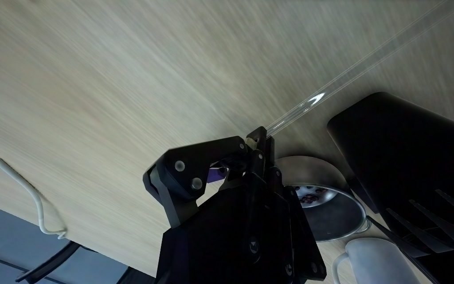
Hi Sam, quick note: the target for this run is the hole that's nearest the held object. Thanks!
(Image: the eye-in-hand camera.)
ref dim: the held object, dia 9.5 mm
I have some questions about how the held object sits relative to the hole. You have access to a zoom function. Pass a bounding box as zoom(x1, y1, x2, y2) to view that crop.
zoom(180, 100, 280, 200)
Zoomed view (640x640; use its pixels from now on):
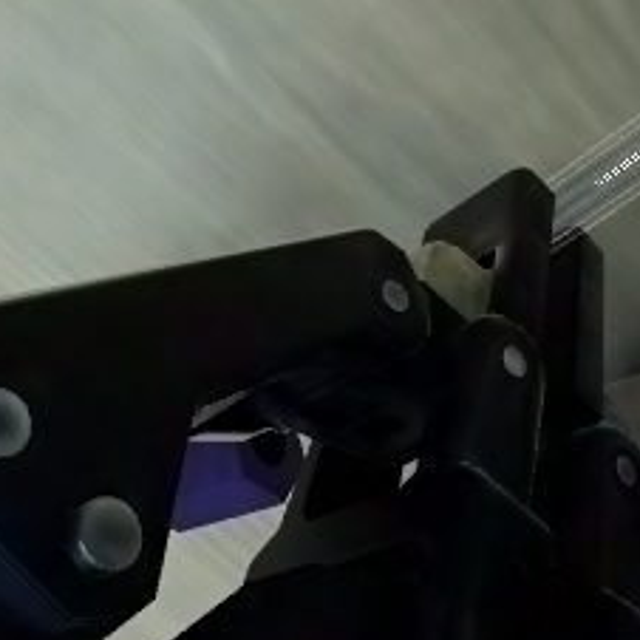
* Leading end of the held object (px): (272, 410)
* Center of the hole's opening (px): (267, 434)
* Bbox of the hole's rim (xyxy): [247, 403, 286, 466]
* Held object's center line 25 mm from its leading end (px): (372, 340)
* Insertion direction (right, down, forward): [-0.82, 0.33, 0.46]
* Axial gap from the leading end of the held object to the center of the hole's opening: 2.0 mm
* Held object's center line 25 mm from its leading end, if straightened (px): (391, 371)
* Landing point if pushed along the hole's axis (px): (264, 413)
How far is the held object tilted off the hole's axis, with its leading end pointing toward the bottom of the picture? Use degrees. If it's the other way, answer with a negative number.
14
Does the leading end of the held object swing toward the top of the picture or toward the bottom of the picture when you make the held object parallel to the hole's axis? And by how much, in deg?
14 degrees up
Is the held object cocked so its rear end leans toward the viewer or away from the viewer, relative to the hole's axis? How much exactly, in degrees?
4 degrees toward
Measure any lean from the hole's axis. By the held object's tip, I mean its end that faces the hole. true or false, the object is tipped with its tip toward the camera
false
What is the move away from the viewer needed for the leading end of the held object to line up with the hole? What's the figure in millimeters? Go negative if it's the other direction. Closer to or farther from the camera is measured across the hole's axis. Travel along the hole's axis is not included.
-1.1
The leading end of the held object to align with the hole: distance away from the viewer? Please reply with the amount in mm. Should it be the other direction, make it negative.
-1.1
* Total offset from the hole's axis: 4.0 mm
